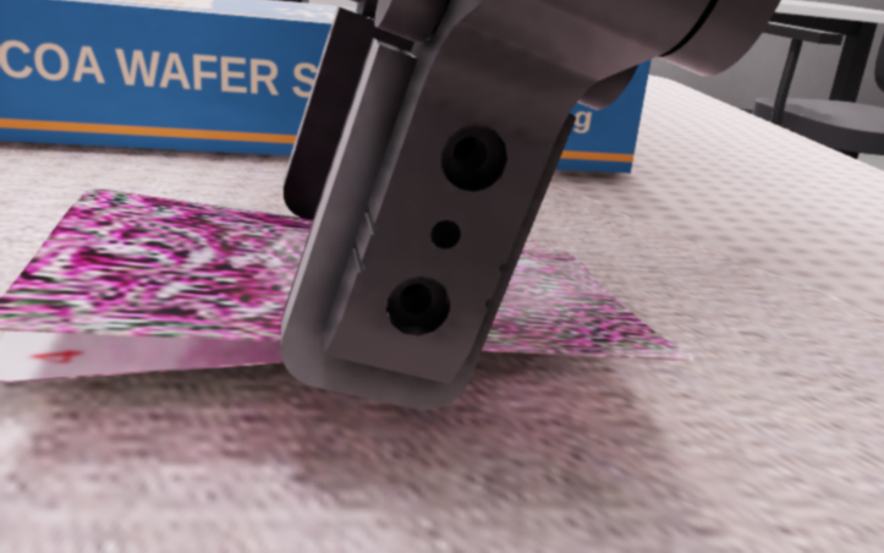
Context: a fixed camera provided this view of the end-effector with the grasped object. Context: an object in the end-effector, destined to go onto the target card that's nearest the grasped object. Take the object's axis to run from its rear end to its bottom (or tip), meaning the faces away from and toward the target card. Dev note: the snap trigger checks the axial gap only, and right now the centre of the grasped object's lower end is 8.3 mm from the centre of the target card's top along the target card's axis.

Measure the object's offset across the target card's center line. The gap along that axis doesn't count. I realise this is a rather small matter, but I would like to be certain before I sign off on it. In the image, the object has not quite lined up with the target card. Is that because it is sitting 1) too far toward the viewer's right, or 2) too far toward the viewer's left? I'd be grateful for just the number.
1
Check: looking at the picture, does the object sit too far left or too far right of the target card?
Too far right
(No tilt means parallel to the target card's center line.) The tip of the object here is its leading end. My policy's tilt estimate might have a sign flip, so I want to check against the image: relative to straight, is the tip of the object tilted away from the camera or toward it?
The tip is tilted toward the camera.
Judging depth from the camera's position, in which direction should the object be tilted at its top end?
Toward the camera's position
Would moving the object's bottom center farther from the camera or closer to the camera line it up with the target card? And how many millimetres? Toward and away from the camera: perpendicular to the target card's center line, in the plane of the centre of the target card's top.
18.3 mm farther
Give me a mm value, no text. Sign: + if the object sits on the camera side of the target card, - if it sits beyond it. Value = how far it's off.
18.3
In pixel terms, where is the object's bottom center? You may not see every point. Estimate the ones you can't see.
(355, 280)
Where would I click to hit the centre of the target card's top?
(299, 280)
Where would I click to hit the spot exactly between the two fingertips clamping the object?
(352, 263)
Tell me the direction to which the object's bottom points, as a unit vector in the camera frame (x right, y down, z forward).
[-0.18, 0.94, 0.28]
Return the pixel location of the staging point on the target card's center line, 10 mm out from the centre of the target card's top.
(300, 227)
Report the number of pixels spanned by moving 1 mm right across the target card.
5.8
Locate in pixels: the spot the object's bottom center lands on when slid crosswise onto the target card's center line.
(300, 236)
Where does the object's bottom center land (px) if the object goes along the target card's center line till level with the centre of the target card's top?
(352, 328)
